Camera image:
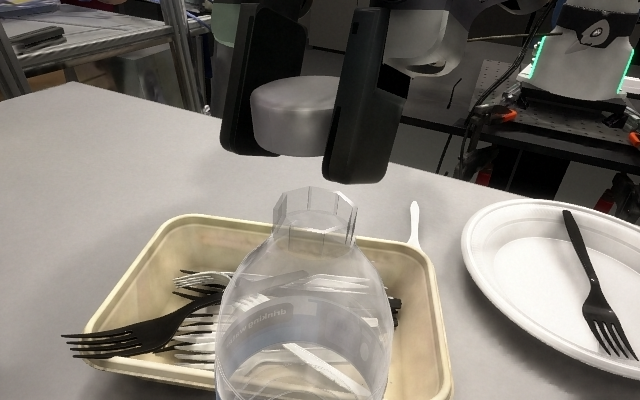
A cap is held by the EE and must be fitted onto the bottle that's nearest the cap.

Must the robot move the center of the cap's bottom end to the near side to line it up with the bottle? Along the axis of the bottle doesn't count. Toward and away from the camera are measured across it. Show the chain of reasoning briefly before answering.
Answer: Lower end at (310, 134), bottle at (316, 207)
Gap along the axis ≈ 20.4 mm
Pushed straight on, it lands at (305, 199)
Its miss has a component of 7.1 px to the far side
Scale that way ≈ 1.89 px/mm
Offset = 7.1 / 1.89 = 3.8 mm
=> yes
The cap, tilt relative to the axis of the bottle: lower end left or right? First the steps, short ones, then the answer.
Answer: Lower end at (310, 134)
10 mm back along its center line: (309, 98)
If it were straight, that would be at (313, 98)
The difference has a component of 4.5 px left
At about 3.96 px/mm, that's 4.5 / 3.96 = 1.1 mm
Its rear end leans asin(1.1 / 10) = 6° that way, so its lower end points right
=> right
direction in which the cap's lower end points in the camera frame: [0.03, 0.86, 0.52]
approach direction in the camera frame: [-0.08, 0.84, 0.53]
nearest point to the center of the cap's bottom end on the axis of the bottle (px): (322, 141)
